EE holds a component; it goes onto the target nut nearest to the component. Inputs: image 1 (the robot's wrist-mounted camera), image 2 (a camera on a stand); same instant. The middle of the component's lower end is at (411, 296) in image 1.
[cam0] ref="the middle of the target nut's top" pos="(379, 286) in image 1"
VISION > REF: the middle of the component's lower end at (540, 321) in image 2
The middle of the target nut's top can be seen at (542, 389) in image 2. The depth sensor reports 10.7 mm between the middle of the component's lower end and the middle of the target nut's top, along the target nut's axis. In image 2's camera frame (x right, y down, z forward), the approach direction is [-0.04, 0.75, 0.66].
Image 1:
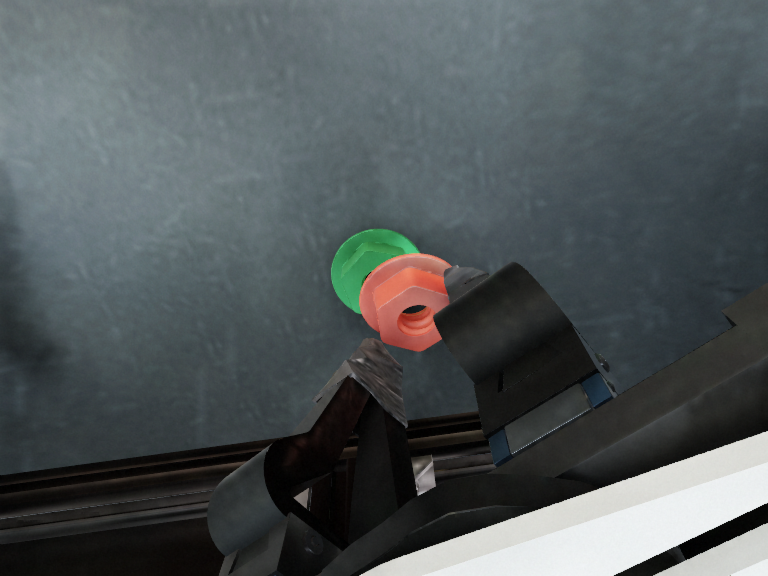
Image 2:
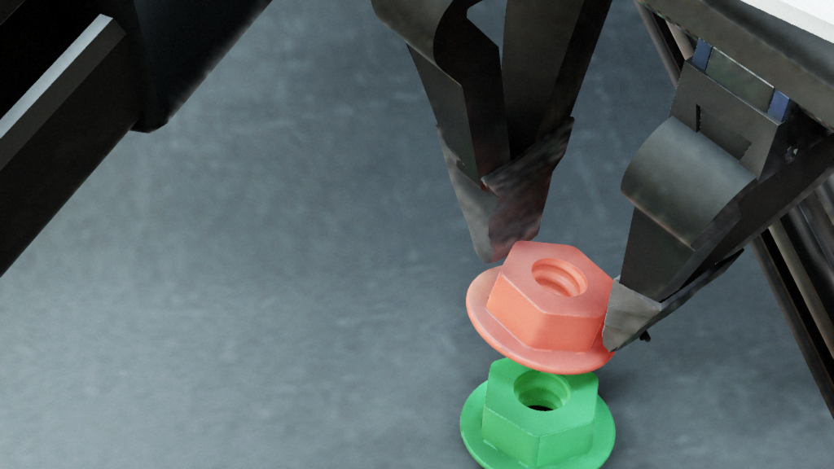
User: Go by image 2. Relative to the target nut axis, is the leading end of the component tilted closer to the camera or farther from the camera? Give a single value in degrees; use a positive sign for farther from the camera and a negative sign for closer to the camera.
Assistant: -5.9
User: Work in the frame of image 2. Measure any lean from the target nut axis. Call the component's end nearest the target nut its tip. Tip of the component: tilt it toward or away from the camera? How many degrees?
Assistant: Away, 5.9°
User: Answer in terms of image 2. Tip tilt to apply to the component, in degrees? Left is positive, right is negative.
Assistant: -12.8°
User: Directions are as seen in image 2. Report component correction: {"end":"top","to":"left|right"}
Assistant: {"end":"top","to":"left"}
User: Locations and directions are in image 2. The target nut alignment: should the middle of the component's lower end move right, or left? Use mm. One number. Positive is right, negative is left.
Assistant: 2.1
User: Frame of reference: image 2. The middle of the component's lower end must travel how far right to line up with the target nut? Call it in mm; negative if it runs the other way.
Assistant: 2.1
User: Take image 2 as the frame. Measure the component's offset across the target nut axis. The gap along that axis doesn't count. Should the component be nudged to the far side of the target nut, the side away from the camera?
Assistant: No
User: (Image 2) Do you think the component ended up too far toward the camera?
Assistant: No
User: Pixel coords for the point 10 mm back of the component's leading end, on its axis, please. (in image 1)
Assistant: (415, 315)
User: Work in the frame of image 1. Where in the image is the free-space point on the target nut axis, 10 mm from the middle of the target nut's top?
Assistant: (380, 297)
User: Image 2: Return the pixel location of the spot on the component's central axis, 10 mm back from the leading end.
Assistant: (555, 287)
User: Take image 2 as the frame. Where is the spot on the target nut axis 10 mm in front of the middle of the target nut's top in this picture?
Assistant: (546, 357)
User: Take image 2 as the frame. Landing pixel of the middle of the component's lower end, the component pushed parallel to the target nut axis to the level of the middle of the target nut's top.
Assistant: (536, 356)
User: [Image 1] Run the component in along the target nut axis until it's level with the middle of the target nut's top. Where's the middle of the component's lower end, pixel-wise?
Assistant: (408, 284)
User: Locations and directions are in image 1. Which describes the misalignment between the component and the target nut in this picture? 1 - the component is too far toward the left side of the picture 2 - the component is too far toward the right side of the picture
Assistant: 2
